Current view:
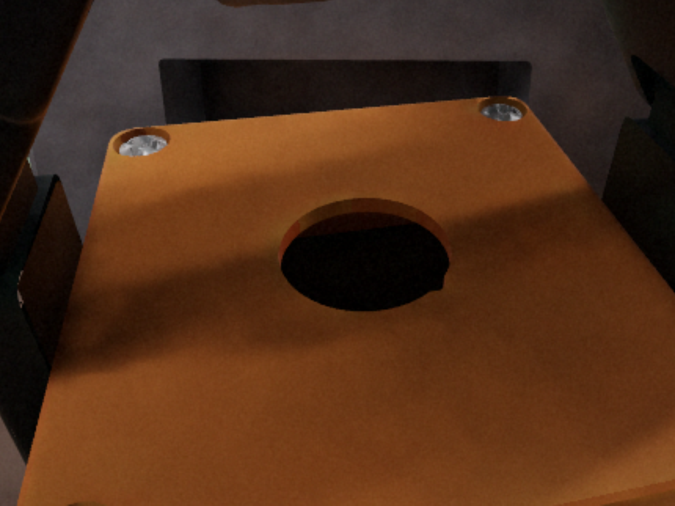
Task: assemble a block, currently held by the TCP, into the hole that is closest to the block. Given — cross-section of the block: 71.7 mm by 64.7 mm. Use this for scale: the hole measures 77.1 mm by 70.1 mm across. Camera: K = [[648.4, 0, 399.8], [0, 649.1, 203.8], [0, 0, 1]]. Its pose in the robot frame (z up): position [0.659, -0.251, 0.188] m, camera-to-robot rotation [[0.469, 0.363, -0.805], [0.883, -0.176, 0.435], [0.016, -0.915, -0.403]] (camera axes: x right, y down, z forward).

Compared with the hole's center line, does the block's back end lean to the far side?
yes
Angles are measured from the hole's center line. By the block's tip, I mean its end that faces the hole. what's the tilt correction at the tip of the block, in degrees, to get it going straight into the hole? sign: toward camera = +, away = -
-12.2°
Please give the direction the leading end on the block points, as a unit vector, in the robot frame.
[-0.94, 0.25, 0.22]
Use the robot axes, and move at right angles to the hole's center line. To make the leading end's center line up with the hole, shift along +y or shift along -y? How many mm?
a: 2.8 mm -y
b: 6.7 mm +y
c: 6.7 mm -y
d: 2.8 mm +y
d
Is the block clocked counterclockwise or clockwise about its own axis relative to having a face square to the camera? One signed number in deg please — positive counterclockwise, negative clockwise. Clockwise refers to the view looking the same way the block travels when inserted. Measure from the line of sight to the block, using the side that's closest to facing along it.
-7.0
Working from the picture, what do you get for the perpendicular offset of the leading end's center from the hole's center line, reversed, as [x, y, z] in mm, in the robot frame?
[1.3, 2.8, -0.2]
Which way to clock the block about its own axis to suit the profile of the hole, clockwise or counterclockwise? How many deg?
1.5° clockwise
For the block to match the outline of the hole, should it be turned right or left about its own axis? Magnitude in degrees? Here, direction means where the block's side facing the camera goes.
1.5° right
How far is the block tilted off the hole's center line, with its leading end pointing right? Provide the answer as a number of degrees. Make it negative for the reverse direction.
-10.8
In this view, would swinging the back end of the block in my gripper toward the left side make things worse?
No
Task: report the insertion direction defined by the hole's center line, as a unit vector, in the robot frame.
[-0.91, 0.42, 0.00]
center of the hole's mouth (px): (350, 215)
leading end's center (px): (334, 247)
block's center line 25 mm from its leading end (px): (354, 340)
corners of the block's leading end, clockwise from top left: (115, 126), (514, 91), (481, 329), (184, 376)
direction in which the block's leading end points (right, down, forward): [-0.22, -0.59, 0.78]
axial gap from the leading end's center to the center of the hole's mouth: 16.1 mm
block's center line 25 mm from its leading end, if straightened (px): (328, 316)
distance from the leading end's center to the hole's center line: 3.0 mm
